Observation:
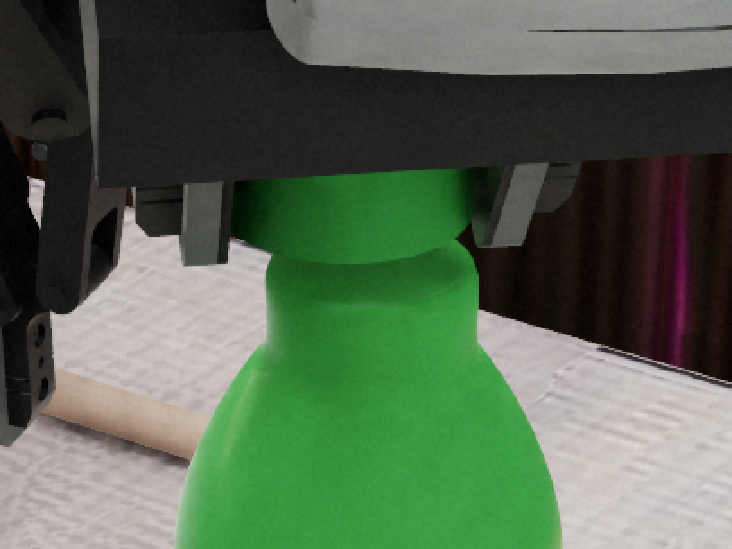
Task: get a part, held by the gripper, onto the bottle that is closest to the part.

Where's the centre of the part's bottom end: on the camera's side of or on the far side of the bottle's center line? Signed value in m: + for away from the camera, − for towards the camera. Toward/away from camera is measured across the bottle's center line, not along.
-0.0023
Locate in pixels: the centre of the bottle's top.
(372,263)
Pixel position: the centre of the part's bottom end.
(345,204)
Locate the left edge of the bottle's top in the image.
(266,262)
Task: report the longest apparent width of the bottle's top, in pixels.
209 px
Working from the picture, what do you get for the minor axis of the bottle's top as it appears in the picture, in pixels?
92 px
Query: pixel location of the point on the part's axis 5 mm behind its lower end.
(346,175)
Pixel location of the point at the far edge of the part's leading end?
(347,150)
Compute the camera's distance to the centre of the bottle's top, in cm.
41.6 cm
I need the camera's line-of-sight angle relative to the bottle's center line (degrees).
64 deg
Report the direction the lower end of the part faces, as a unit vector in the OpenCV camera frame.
[-0.04, 0.86, 0.51]
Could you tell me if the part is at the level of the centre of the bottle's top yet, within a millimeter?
No
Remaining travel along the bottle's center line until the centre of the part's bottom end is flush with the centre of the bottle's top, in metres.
0.0113 m
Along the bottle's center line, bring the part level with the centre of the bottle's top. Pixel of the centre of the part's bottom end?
(345,269)
